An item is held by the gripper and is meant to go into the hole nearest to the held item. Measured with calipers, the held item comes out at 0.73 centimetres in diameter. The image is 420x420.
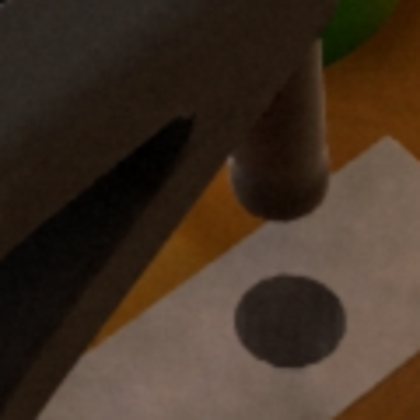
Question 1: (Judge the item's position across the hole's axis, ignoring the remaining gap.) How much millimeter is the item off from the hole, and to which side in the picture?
1.1 mm to the left
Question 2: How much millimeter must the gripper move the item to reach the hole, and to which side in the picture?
1.1 mm to the right
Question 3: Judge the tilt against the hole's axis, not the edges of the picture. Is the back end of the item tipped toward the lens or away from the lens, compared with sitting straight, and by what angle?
Toward the lens, 12°
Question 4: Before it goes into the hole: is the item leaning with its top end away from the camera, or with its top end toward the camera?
toward
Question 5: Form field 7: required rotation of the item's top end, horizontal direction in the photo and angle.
Right, 3°
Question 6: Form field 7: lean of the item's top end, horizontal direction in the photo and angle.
Left, 3°
